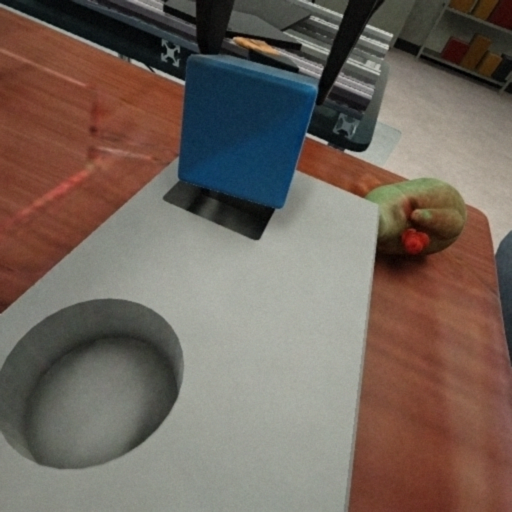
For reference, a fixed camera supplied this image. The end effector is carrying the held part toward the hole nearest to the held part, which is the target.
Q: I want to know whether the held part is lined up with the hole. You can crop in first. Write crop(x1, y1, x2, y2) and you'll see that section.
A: crop(110, 10, 350, 250)
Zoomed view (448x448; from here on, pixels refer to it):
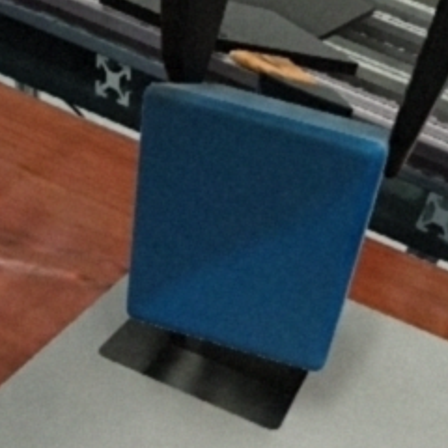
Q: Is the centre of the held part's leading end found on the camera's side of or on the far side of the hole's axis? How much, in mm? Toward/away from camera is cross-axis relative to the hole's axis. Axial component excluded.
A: far side, 0.7 mm
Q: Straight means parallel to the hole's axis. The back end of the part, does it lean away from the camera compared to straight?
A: Yes
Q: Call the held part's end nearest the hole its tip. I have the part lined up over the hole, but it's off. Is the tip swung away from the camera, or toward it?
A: Toward the camera.
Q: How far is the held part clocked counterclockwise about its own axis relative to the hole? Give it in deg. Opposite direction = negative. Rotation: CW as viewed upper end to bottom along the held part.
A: 5
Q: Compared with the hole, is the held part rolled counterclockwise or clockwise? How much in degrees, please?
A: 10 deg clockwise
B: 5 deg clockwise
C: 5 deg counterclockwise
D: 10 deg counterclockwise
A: C
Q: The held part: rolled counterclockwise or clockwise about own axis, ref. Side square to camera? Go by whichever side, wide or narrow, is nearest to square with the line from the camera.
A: clockwise
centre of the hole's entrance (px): (223, 340)
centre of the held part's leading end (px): (245, 314)
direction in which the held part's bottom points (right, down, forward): [-0.21, 0.81, 0.55]
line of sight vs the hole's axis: 53 deg
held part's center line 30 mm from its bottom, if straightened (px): (292, 130)
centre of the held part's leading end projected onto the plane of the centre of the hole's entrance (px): (238, 342)
